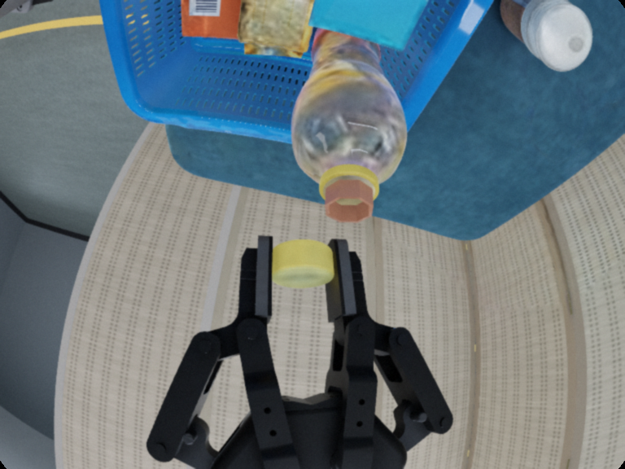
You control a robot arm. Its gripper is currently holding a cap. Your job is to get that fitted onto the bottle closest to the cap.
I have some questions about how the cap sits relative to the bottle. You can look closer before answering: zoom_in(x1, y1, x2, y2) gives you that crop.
zoom_in(210, 100, 450, 340)
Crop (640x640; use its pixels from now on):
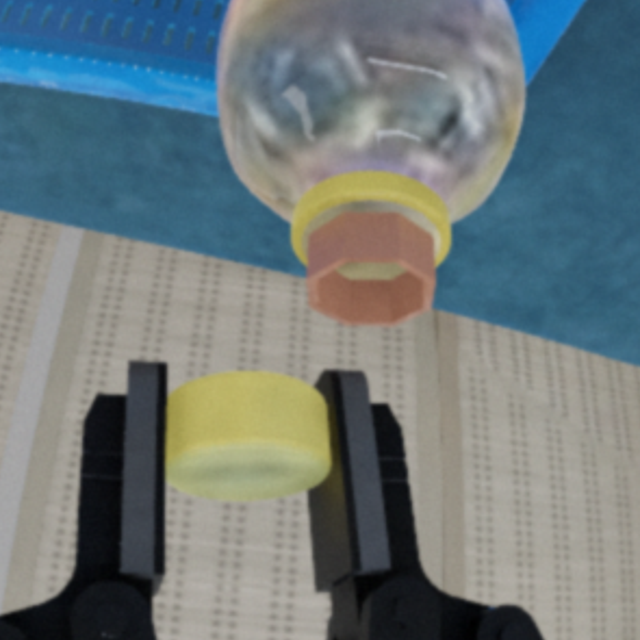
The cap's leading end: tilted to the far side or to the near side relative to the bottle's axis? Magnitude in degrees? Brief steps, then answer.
If it were straight, the cap would be seen about 67° from end-on
It's seen about 65° from end-on
Its tail end leans 67 - 65 = 2° to the near side, so its leading end points to the far side
Answer: far side, 2 degrees
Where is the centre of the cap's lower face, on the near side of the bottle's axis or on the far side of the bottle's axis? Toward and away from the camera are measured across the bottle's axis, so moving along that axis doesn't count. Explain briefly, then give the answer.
Leading end at x=244, y=405, bottle at x=371, y=294
Gap along the axis ≈ 18.3 mm
Pushed straight on, it lands at x=253, y=317
Its miss has a component of 30.4 px to the far side
Scale that way ≈ 2.85 px/mm
Offset = 30.4 / 2.85 = 10.7 mm
Answer: far side
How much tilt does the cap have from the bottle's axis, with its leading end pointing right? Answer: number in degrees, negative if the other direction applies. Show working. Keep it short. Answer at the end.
Leading end at x=244, y=405
10 mm back along its center line: x=245, y=457
If it were straight, that would be at x=238, y=458
The difference has a component of 6.7 px right
At about 5.75 px/mm, that's 6.7 / 5.75 = 1.2 mm
Its tail end leans asin(1.2 / 10) = 7° that way, so its leading end points left
Answer: -7
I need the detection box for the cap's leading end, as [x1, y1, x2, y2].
[162, 367, 325, 436]
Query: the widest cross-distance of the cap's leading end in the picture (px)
164 px
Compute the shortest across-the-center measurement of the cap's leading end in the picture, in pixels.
69 px
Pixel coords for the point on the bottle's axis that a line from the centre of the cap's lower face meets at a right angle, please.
x=369, y=388
